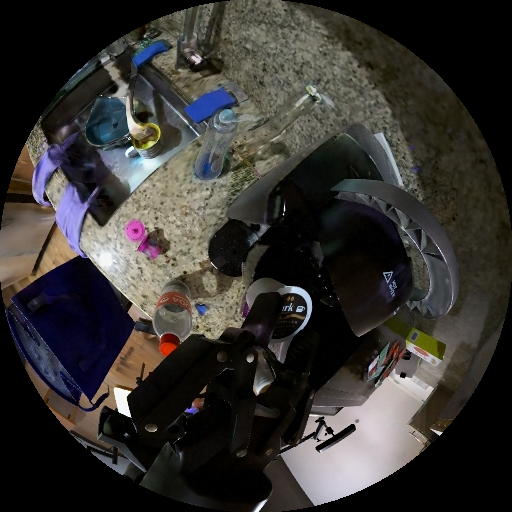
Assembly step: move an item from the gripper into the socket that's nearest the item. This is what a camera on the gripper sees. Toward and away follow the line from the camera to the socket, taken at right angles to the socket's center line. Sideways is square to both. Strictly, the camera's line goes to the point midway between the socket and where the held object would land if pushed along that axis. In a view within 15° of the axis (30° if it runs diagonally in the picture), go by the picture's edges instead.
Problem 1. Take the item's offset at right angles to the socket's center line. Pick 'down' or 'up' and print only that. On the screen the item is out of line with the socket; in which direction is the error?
down

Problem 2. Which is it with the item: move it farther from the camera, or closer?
Move it farther from the camera, 25 mm.
